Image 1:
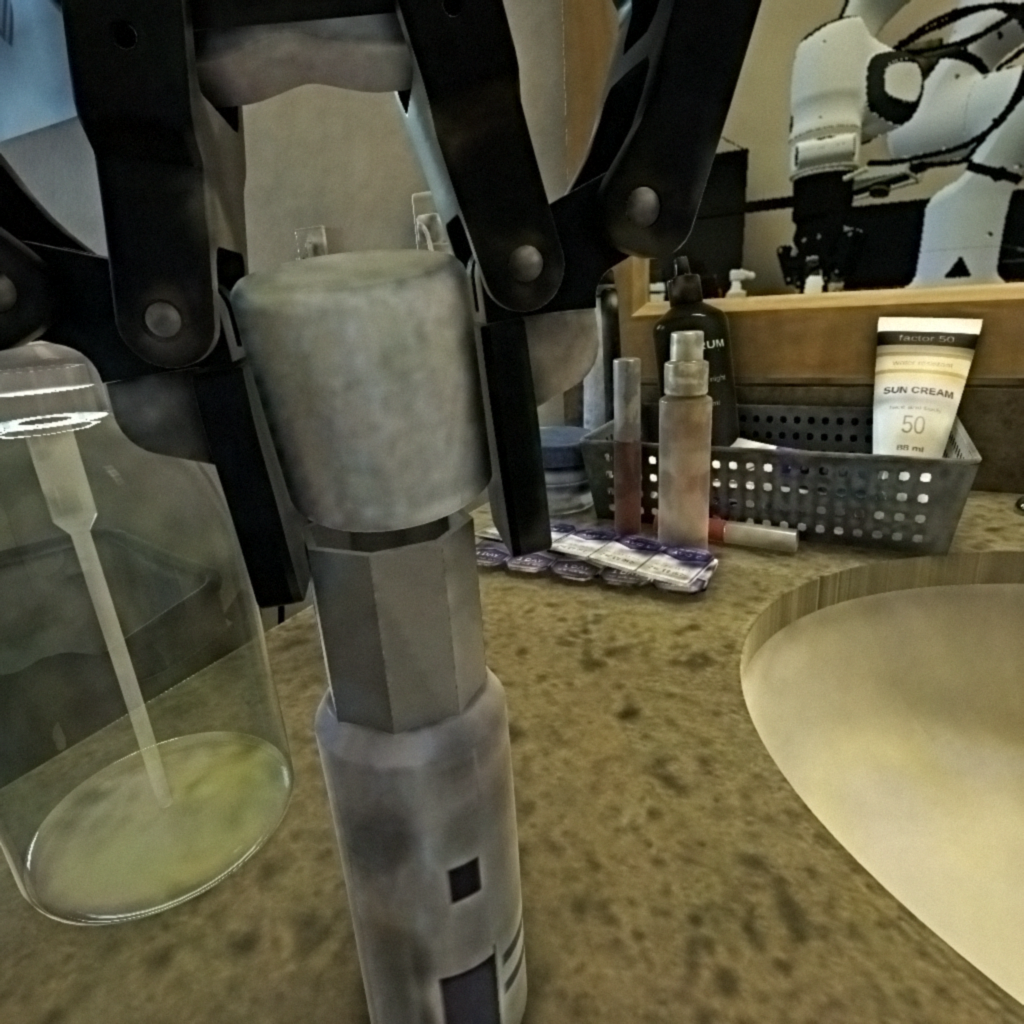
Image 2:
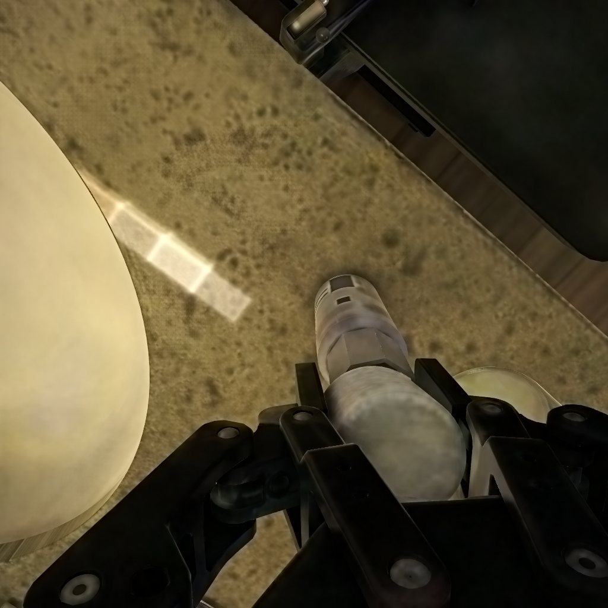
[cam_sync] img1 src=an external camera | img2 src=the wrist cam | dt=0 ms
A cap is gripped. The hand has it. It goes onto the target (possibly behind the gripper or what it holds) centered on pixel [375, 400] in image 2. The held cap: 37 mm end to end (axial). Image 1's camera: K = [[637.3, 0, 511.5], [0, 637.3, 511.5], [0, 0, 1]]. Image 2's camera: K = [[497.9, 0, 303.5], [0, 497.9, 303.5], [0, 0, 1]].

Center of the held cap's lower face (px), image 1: [395, 483]
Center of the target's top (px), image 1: [386, 523]
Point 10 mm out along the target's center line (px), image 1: [379, 467]
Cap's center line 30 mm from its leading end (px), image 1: [361, 312]
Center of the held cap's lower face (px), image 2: [370, 417]
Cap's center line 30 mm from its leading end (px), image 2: [392, 449]
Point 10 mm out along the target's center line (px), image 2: [380, 414]
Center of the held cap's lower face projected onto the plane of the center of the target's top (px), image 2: [368, 408]
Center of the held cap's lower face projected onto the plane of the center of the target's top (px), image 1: [399, 515]
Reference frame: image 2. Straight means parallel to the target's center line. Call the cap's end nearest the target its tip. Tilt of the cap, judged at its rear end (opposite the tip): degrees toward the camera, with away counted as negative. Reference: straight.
11°
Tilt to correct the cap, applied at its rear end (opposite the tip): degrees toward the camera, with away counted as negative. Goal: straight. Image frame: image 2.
-11°
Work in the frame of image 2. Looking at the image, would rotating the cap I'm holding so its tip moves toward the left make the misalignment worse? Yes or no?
Yes
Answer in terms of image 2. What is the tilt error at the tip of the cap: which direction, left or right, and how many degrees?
Left, 7°
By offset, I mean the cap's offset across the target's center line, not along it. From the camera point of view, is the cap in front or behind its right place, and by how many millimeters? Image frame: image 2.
Behind, 2.4 mm
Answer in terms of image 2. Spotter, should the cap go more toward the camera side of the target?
Yes
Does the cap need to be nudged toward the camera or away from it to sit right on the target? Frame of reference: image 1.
Toward it
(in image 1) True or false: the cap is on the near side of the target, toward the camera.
False
